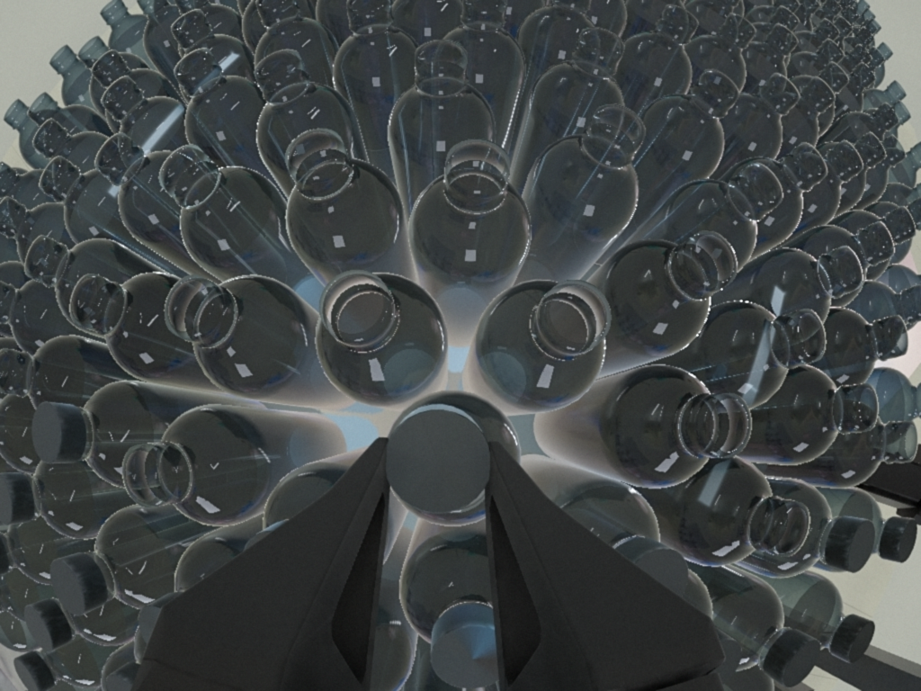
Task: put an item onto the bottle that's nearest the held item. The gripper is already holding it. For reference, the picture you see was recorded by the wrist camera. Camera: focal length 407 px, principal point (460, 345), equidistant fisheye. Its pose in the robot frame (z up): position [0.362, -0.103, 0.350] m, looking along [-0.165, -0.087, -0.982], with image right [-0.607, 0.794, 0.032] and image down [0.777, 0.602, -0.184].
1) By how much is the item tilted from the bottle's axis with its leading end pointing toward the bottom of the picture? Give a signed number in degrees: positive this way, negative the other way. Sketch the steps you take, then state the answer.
Leading end at (438, 450)
10 mm back along its center line: (438, 457)
If it were straight, that would be at (437, 453)
The difference has a component of 4.4 px toward the bottom of the picture
At about 3.62 px/mm, that's 4.4 / 3.62 = 1.2 mm
Its back end leans asin(1.2 / 10) = 7° that way, so its leading end points toward the top of the picture
Answer: -7
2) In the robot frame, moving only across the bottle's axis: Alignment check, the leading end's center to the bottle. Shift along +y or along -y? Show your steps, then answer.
Move right ≈ 4.9 mm, along [-0.61, 0.79, 0.00]
Move toward the bottom of the picture ≈ 8.1 mm, along [0.79, 0.61, 0.00]
y: 4.9 × 0.79 + 8.1 × 0.61 = 8.8 mm
Answer: +y
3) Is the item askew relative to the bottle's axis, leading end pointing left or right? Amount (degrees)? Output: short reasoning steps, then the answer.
Leading end at (438, 450)
10 mm back along its center line: (438, 457)
If it were straight, that would be at (437, 453)
The difference has a component of 0.6 px right
At about 3.68 px/mm, that's 0.6 / 3.68 = 0.2 mm
Its back end leans asin(0.2 / 10) = 1° that way, so its leading end points left
Answer: 1° left
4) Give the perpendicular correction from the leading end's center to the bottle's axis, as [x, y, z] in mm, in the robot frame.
[3.4, 8.8, 0.0]
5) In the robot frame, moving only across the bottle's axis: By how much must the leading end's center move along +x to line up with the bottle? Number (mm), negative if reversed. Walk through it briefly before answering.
Move right ≈ 4.9 mm, along [-0.61, 0.79, 0.00]
Move toward the bottom of the picture ≈ 8.1 mm, along [0.79, 0.61, 0.00]
x: 4.9 × -0.61 + 8.1 × 0.79 = 3.4 mm
Answer: 3.4
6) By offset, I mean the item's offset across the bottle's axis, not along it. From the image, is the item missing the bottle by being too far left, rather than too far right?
Yes
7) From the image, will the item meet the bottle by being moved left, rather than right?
No
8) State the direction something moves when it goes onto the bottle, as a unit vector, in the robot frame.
[0.00, 0.00, -1.00]
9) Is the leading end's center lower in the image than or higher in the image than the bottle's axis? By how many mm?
8.1 mm higher
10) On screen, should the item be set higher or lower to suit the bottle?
lower
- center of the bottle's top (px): (454, 475)
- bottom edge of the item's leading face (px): (438, 495)
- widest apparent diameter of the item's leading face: 94 px
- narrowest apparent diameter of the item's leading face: 90 px
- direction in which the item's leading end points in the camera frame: [-0.05, 0.06, 1.00]
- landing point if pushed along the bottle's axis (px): (438, 449)
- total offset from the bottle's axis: 9.5 mm
